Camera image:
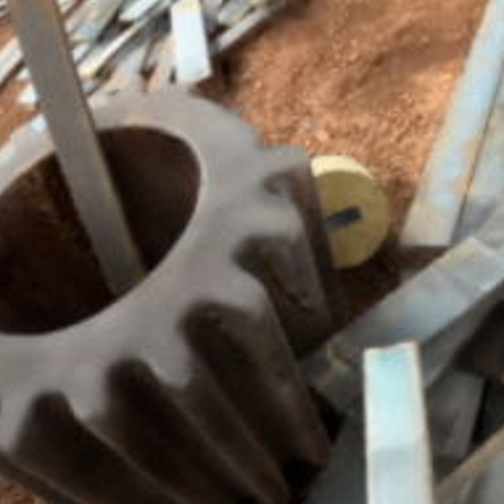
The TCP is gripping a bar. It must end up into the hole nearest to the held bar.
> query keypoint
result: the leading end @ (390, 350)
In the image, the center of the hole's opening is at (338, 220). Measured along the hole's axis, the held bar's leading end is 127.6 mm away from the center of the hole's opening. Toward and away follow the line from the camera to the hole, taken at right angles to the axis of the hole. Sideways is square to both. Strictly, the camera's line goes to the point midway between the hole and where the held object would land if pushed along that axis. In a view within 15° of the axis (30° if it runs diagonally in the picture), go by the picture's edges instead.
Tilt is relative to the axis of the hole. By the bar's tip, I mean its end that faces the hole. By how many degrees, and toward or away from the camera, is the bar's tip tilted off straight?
9 degrees, toward the camera.
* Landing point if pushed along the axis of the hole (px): (338, 230)

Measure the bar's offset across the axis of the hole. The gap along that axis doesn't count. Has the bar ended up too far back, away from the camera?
Yes

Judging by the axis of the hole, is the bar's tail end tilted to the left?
Yes

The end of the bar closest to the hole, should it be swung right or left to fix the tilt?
It should be swung left.
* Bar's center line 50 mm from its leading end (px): (399, 464)
